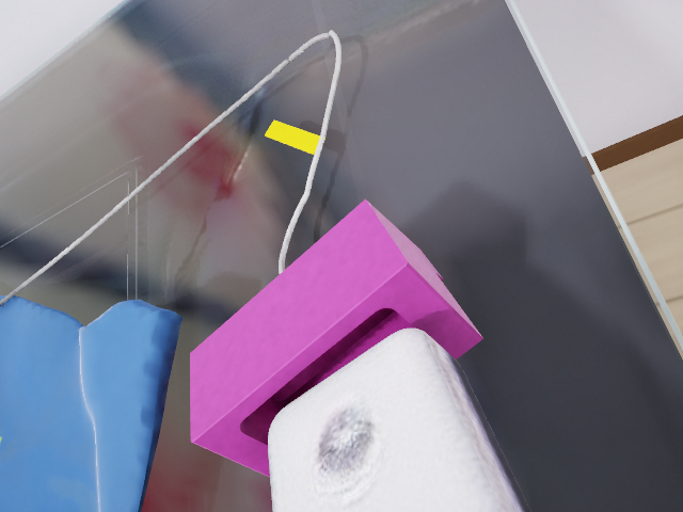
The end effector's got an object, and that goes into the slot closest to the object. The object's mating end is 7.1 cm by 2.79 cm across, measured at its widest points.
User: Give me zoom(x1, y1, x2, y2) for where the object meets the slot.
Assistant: zoom(140, 92, 560, 512)
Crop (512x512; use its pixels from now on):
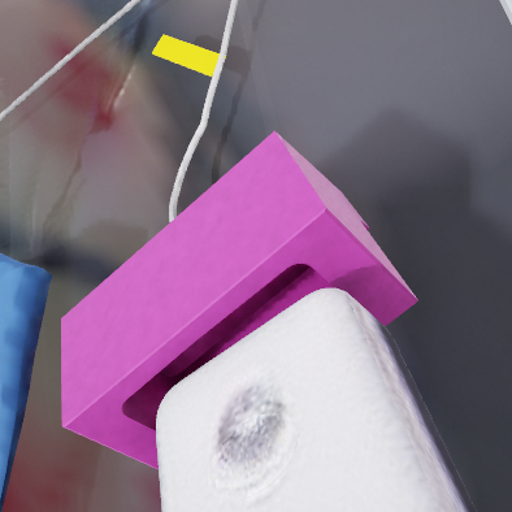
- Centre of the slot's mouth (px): (236, 358)
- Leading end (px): (263, 353)
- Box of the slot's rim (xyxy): [112, 256, 357, 444]
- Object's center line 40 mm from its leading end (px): (297, 481)
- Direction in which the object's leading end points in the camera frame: [-0.19, -0.60, 0.78]
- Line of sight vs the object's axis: 53°
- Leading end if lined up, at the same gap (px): (240, 371)
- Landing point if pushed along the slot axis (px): (259, 340)
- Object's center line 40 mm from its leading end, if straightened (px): (308, 471)

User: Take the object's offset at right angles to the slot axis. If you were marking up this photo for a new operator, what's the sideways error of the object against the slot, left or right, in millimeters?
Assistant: Right, 8 mm

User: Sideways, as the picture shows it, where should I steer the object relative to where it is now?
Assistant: Further left

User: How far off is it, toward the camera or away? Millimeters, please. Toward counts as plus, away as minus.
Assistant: +4 mm

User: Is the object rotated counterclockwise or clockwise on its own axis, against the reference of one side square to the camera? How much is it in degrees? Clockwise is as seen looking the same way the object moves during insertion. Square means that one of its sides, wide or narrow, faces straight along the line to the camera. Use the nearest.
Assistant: Counterclockwise, 28°

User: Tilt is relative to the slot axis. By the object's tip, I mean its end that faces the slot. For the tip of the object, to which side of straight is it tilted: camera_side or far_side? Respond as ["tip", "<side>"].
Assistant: ["tip", "camera_side"]

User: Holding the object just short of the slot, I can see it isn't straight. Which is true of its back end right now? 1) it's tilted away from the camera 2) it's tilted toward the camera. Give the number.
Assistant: 1
